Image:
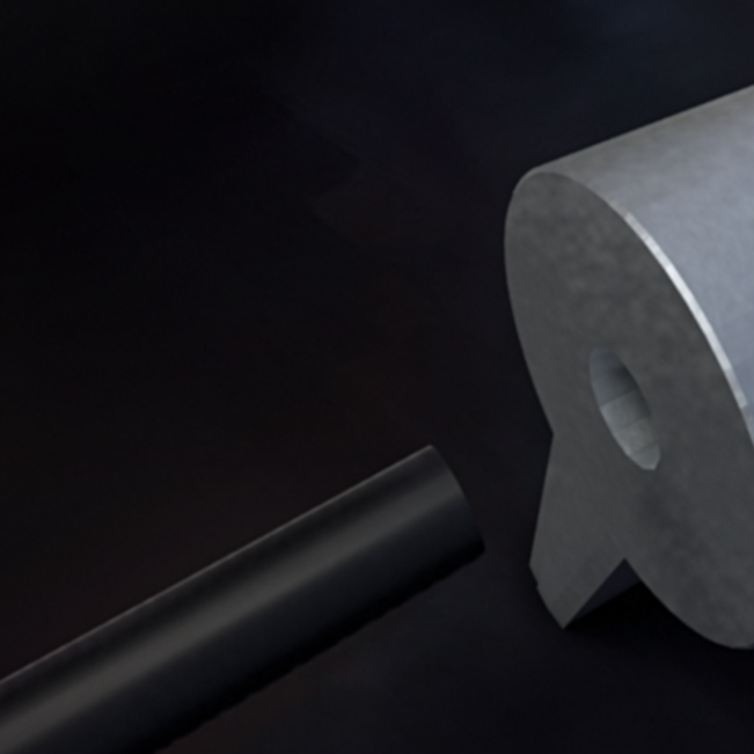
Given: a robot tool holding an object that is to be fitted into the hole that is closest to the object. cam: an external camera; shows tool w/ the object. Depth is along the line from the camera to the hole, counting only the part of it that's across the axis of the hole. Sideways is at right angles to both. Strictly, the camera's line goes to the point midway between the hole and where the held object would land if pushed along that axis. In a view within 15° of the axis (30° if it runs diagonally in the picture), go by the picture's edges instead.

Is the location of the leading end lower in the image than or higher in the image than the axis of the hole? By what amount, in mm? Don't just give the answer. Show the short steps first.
Leading end at [457, 499], hole at [623, 407]
Gap along the axis ≈ 20.4 mm
Pushed straight in, it lands at [626, 412]
Its miss has a component of 5.4 px down in the image
Scale that way ≈ 9.16 px/mm
Offset = 5.4 / 9.16 = 0.6 mm
=> lower, 0.6 mm

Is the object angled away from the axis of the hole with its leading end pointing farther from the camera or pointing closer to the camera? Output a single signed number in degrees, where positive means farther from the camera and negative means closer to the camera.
-4

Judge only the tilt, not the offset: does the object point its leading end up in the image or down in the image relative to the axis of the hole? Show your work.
Leading end at [457, 499]
30 mm back along its center line: [157, 671]
If it were straight, that would be at [149, 658]
The difference has a component of 15.2 px down in the image
At about 11.34 px/mm, that's 15.2 / 11.34 = 1.3 mm
Its back end leans asin(1.3 / 30) = 2° that way, so its leading end points up in the image
=> up

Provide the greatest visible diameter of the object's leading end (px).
122 px

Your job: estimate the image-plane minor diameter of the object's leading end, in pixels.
16 px

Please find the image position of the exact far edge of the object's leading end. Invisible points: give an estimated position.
[449, 503]

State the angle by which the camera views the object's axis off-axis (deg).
83°

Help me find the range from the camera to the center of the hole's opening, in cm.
13.5 cm

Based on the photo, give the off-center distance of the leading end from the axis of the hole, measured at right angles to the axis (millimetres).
0.7 mm
